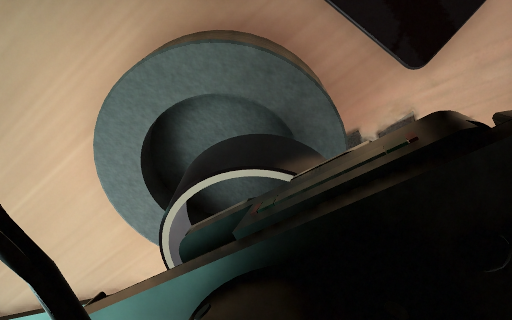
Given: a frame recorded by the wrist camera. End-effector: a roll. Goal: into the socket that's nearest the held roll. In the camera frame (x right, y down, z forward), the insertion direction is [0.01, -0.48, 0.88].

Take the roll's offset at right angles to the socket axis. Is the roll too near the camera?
No
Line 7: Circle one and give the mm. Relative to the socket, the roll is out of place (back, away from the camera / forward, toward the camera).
Back, away from the camera, 10.1 mm
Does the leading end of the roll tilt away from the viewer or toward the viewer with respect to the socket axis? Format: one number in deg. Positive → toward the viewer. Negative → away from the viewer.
0
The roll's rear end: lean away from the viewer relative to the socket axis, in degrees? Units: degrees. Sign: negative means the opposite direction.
0
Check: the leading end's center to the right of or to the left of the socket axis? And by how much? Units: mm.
22.3 mm right
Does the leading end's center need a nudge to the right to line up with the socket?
no
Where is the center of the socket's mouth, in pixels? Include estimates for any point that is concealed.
x=221, y=171
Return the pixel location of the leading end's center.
x=261, y=211
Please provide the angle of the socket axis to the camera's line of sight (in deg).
31
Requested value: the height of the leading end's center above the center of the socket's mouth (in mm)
18.8
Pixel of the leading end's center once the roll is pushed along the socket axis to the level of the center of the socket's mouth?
x=261, y=190
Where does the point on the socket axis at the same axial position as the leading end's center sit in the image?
x=217, y=191
